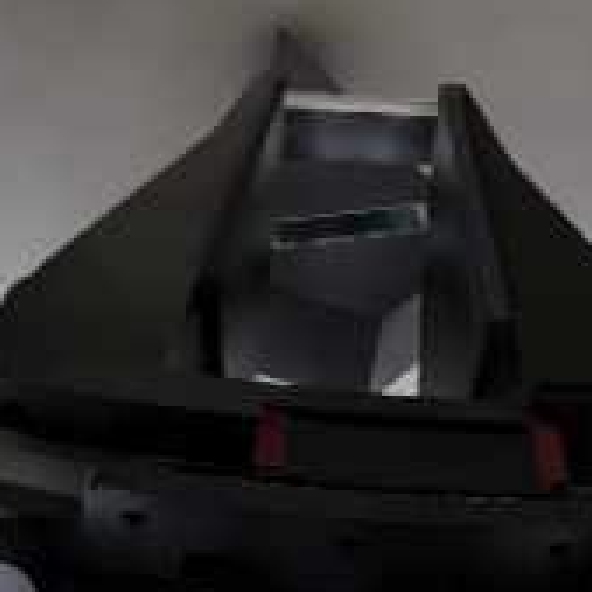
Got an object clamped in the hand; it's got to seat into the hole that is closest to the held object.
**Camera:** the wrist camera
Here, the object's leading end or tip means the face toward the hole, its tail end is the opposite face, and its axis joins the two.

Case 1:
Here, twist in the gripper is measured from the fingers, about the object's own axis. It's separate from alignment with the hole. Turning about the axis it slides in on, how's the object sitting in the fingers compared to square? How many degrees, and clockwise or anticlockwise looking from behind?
6 degrees anticlockwise

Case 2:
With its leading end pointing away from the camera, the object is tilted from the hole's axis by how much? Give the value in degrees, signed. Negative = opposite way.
-7

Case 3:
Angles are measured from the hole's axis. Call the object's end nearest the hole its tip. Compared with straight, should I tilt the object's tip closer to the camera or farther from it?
Farther from the camera.

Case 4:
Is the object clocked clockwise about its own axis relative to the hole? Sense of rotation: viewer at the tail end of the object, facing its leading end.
Yes

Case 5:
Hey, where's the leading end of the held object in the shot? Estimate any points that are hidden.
(359,152)

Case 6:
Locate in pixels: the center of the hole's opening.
(349,225)

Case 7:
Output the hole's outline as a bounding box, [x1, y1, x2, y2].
[272, 205, 425, 247]

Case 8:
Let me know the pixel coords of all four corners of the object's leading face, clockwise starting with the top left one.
(281,140), (434,147), (438,165), (281,158)

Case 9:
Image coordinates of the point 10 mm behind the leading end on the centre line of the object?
(365,108)

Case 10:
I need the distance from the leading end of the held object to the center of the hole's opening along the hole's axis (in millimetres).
20.3 mm

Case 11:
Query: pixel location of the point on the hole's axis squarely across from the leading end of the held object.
(359,153)

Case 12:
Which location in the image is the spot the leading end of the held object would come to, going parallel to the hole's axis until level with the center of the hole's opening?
(349,225)
